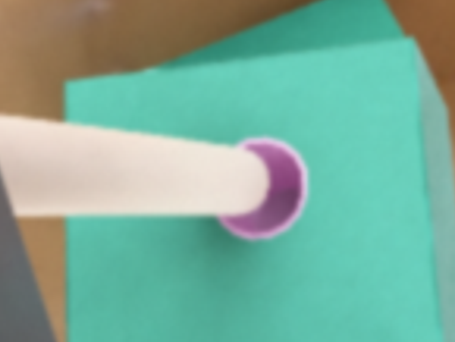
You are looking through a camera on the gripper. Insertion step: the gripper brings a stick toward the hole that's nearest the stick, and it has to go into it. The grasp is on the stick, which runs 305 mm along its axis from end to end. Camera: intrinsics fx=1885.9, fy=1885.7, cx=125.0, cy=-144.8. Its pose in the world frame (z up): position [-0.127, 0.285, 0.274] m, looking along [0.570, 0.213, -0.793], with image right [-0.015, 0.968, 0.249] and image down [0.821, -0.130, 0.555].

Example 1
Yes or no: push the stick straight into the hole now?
No. Swing the stick's tail end 17° up in the image, pivoting on its leading end. Move the stick 0.28 cm right. Then guide it straight in.
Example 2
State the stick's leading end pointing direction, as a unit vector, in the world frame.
[0.66, 0.47, -0.59]
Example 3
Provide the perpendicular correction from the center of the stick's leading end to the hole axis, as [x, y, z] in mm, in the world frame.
[-0.6, 2.4, 1.3]
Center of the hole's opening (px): [259, 187]
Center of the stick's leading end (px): [237, 181]
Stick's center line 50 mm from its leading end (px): [149, 185]
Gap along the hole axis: 0.38 cm
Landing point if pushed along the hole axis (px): [242, 187]
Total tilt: 17°
